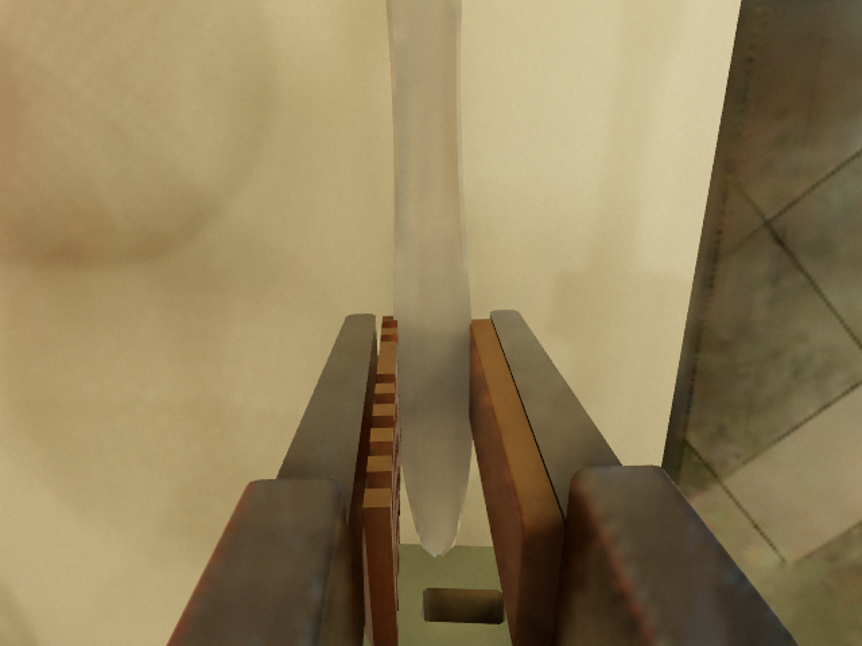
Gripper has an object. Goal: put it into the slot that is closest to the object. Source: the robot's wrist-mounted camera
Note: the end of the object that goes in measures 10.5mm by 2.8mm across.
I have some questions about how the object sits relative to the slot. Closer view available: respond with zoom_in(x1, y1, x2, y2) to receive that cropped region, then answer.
zoom_in(230, 246, 630, 646)
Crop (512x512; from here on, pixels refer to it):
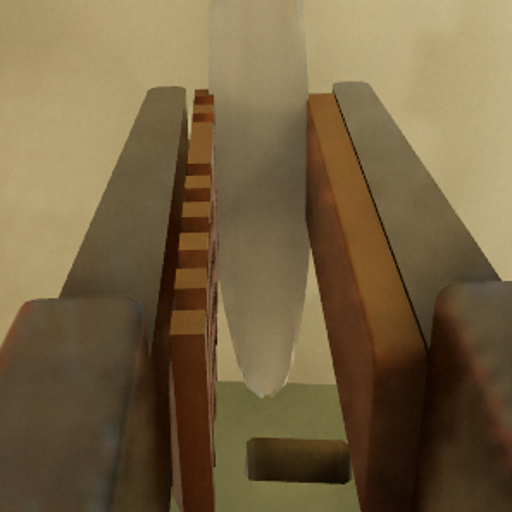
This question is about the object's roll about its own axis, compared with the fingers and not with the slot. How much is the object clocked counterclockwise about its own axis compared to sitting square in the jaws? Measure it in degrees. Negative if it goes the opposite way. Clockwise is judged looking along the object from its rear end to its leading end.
2
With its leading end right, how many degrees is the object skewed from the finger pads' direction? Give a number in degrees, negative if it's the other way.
1
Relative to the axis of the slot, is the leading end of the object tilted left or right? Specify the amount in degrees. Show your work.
Leading end at x=266, y=390
30 mm back along its center line: x=259, y=162
If it were straight, that would be at x=259, y=173
The difference has a component of 0.8 px left
At about 9.36 px/mm, that's 0.8 / 9.36 = 0.1 mm
Its rear end leans asin(0.1 / 30) = 0° that way
Final answer: 0°
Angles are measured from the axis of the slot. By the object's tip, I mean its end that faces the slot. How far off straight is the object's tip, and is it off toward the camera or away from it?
5°, toward the camera
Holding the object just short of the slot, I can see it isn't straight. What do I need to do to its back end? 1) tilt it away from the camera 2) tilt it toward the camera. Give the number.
2
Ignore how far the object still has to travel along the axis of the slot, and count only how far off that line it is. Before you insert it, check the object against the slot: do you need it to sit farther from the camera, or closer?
Farther
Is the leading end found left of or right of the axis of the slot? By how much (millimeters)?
left, 4.0 mm
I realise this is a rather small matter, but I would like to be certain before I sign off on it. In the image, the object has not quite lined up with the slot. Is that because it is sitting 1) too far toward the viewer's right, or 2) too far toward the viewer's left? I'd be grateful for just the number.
2
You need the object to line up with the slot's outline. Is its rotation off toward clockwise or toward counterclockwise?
It's off toward counterclockwise.
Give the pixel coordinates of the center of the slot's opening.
x=297, y=459
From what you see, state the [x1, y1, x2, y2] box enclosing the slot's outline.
[242, 436, 352, 484]
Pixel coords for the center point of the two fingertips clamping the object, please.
x=259, y=150
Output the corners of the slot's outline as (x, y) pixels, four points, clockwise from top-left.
x=246, y=436, x=349, y=440, x=352, y=484, x=242, y=480
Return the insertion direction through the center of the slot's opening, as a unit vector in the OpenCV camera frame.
[0.03, 0.92, 0.38]
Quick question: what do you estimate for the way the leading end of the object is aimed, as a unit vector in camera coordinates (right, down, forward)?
[0.03, 0.95, 0.30]
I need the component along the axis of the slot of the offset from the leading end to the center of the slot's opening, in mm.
17.9 mm
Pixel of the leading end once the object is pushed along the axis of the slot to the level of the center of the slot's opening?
x=269, y=493
